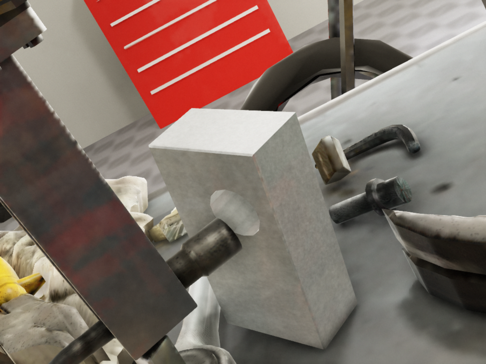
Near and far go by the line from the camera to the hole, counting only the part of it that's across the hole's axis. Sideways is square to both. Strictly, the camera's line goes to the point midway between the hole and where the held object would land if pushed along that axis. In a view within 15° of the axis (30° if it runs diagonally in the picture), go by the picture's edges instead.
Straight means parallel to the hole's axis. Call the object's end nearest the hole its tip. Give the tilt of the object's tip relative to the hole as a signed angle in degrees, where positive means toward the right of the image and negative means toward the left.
+8.7°
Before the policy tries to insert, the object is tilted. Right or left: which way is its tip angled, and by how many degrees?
Right, 8.7 degrees
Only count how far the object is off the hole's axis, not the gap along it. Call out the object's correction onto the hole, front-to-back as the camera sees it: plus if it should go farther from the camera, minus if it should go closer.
-3.2 mm
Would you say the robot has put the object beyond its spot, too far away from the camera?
Yes
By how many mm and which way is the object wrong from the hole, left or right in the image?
3.1 mm right
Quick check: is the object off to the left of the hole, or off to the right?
It's off to the right.
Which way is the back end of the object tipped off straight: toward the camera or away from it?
The back end is tipped away from the camera.
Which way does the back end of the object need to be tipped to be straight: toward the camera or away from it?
The back end needs to be tipped toward the camera.
